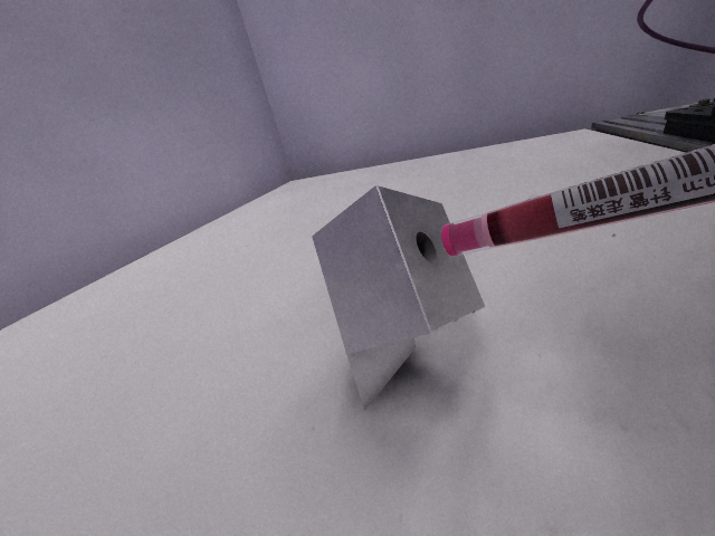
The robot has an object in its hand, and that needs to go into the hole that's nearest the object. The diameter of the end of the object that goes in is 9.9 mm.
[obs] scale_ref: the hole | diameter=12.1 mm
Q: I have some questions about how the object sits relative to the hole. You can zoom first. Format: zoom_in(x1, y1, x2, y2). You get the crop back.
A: zoom_in(350, 90, 600, 340)
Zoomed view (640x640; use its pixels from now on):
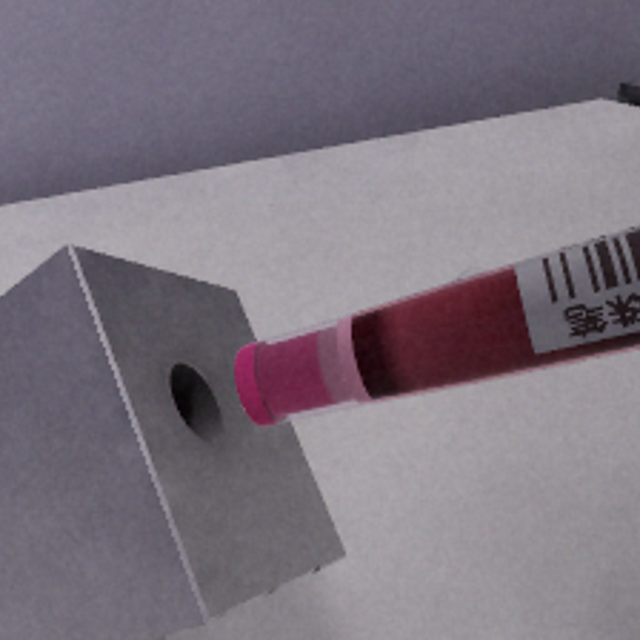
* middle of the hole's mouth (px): (196, 402)
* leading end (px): (249, 387)
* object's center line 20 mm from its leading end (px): (442, 338)
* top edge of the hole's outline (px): (177, 363)
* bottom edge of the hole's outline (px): (216, 441)
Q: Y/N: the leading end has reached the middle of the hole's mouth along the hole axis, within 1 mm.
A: no
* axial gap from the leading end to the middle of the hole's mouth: 11.1 mm
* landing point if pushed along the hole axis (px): (172, 424)
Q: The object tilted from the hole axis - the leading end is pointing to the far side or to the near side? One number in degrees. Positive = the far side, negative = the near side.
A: -1
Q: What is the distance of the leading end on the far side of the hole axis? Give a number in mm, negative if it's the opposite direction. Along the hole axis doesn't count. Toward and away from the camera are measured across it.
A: -9.1
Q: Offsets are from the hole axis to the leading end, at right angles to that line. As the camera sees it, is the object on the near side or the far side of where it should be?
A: the near side
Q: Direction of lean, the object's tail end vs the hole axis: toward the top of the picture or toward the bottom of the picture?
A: down
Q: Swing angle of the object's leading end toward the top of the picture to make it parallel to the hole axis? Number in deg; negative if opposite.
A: -12
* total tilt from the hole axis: 12 deg
